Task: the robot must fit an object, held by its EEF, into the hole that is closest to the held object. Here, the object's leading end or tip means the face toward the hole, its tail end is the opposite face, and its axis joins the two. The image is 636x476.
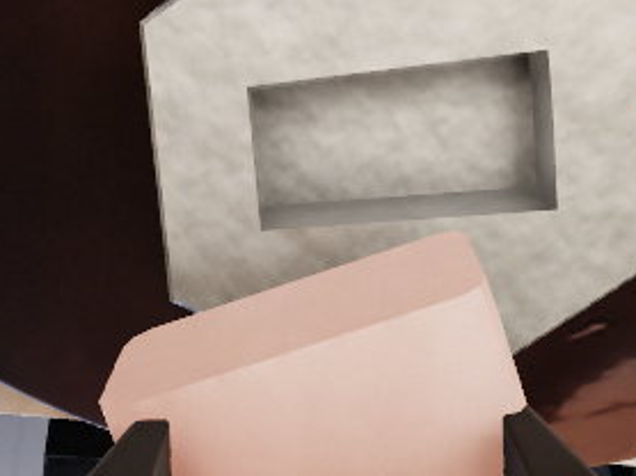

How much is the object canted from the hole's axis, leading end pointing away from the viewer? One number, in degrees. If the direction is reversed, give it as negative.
1
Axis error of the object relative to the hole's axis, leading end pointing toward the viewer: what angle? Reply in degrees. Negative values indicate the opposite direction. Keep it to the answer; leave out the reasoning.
-1
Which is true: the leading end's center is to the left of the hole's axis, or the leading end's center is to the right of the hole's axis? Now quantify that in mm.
16 mm left
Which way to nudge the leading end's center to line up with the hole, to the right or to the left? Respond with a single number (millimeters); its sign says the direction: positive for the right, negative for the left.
16
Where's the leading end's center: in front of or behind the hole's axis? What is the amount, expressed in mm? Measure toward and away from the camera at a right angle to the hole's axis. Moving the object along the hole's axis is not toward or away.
16 mm behind
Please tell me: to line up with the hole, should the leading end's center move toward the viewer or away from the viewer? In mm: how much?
16 mm toward
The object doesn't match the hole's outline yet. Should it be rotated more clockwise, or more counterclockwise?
It should be rotated more clockwise.
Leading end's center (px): (319,363)
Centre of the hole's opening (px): (403,143)
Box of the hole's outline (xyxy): [245, 49, 558, 234]
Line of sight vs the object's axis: 24°
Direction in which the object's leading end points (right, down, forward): [0.05, -0.11, 0.99]
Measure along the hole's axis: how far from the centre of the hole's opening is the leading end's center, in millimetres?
Hard to tell when looking along the axis: roughly 21 to 36 mm. A side view would help.
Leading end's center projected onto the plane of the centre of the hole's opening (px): (312,282)
